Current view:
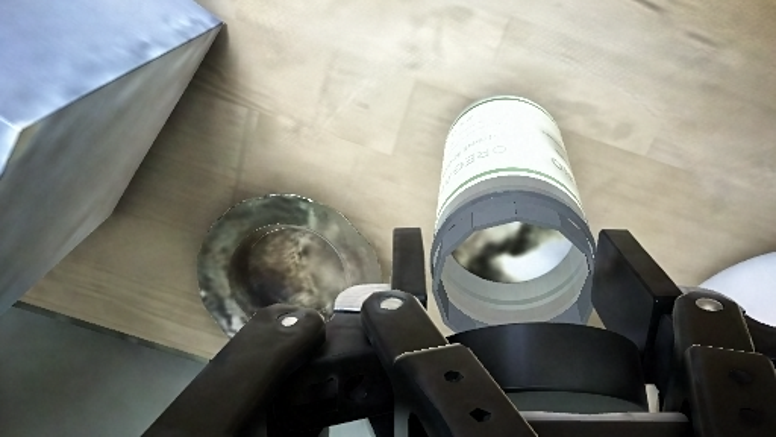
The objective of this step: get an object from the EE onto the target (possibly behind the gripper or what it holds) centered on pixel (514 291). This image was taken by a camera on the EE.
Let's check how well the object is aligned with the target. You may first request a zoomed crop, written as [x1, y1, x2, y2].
[310, 77, 670, 437]
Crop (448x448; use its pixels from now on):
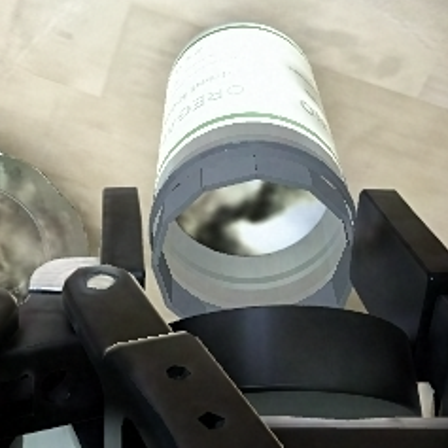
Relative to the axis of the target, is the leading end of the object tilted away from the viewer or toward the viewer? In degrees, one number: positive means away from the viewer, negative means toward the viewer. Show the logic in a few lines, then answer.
If it were straight, the object would be seen about 40° from end-on
It's seen about 72° from end-on
Its tail end leans 72 - 40 = 32° away from the viewer, so its leading end points toward the viewer
=> -32
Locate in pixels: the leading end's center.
(265, 355)
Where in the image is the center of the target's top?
(254, 266)
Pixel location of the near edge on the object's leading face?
(258, 304)
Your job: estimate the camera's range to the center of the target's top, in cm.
18.1 cm
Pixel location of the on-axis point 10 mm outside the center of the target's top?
(257, 293)
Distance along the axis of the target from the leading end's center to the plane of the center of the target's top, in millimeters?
29.6 mm
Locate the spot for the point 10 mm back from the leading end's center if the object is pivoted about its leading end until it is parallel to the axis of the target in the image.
(270, 393)
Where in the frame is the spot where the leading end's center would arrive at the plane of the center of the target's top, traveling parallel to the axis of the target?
(255, 266)
